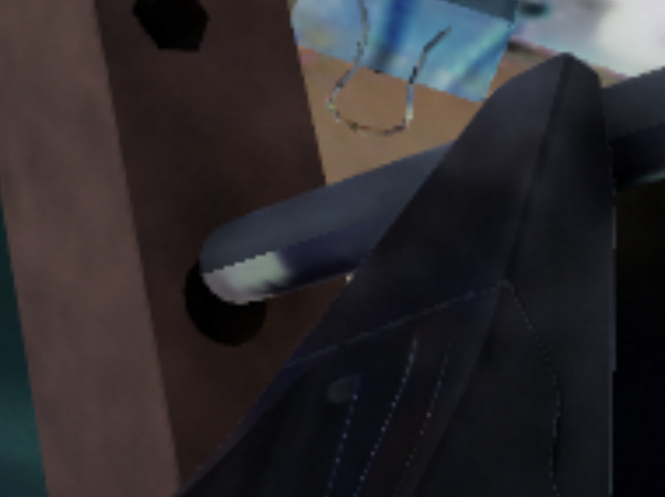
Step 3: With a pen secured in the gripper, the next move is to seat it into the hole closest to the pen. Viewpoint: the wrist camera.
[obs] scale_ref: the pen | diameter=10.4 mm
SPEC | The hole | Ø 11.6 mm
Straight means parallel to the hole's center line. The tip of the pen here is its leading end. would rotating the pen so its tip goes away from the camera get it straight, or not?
no
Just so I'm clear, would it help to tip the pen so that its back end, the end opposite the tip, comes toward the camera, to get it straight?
No
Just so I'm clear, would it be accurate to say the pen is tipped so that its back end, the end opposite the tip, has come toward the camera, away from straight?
Yes
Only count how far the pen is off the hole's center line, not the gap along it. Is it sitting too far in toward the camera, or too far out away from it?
Too far out away from it
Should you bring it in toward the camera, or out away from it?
In toward the camera
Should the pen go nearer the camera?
Yes
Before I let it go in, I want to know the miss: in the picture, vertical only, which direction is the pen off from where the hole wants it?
Up
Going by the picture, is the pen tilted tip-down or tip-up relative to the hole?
tip-up
